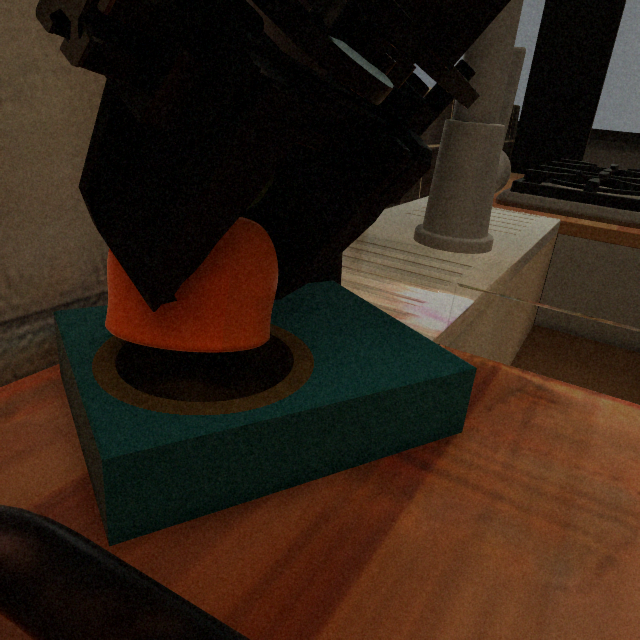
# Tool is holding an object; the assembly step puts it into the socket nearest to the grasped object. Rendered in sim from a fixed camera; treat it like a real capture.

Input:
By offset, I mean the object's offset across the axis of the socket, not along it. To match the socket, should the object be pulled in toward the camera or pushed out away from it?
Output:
Pushed out

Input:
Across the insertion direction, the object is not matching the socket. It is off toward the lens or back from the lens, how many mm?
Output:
Toward the lens, 1.4 mm.

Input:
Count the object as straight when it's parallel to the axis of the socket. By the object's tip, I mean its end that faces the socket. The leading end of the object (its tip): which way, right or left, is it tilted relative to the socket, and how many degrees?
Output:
Left, 5°

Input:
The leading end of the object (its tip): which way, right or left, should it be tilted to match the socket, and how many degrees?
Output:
Right, 5°

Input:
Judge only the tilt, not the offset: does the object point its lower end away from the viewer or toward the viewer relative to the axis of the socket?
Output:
Toward

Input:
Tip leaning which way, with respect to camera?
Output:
Toward the camera.
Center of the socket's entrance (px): (207, 355)
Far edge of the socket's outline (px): (206, 320)
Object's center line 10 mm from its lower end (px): (194, 289)
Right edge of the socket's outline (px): (292, 354)
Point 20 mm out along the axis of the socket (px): (207, 276)
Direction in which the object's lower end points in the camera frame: [-0.13, 0.98, 0.18]
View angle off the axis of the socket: 63°
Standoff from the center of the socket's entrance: 6.9 mm
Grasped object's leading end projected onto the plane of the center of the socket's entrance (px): (190, 358)
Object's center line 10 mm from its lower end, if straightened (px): (189, 291)
